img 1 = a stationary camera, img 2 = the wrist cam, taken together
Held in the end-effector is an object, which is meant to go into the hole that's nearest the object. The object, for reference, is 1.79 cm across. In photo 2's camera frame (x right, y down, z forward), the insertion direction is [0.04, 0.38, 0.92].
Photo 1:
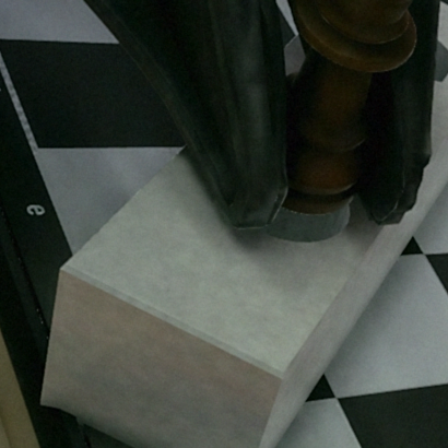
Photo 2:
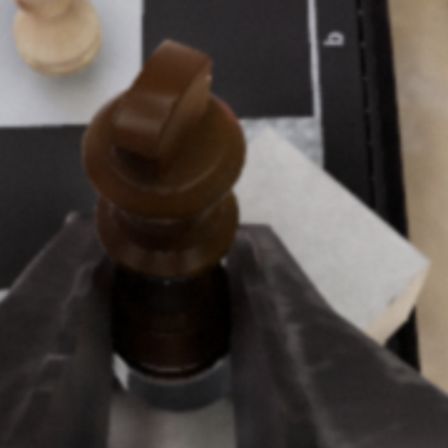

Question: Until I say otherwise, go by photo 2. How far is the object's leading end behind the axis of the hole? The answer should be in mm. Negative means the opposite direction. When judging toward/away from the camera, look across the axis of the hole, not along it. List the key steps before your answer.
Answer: Photo 2: bottom at (172, 328), hole at (179, 343)
Photo 1: bottom at (300, 172), hole at (286, 197)
Let g be the gap along the axis, d the offset away from photo 2's camera, and s the offset to the right in photo 2
s ≈ -0.5 mm
In photo 2 it looks 2.2 mm out along the axis: 0.28 g + 0.96 d + 0.01 s = 2.2
In photo 1 it looks 4.2 mm out along the axis: 0.79 g - 0.44 d - 0.43 s = 4.2
Solving: g = 5.4 mm, d = 0.7 mm
=> 0.7

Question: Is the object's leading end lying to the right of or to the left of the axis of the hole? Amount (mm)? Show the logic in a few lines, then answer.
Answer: Bottom at (172, 328), hole at (179, 343)
Gap along the axis ≈ 5.5 mm
Pushed straight in, it lands at (174, 339)
Its miss has a component of 3.7 px to the left
Scale that way ≈ 7.07 px/mm
Offset = 3.7 / 7.07 = 0.5 mm
=> 0.5 mm left

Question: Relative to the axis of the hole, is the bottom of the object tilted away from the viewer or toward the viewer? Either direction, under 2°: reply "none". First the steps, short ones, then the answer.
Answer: If it were straight, the object would be seen about 17° from end-on
It's seen about 25° from end-on
Its back end leans 25 - 17 = 8° away from the viewer, so its bottom points toward the viewer
=> toward

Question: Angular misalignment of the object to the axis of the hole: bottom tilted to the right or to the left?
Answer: left
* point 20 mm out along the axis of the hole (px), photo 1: (319, 91)
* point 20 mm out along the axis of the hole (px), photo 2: (169, 299)
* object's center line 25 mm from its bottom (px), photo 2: (168, 238)
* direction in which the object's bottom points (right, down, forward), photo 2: [-0.01, 0.51, 0.86]
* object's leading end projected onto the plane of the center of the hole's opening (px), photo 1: (292, 200)
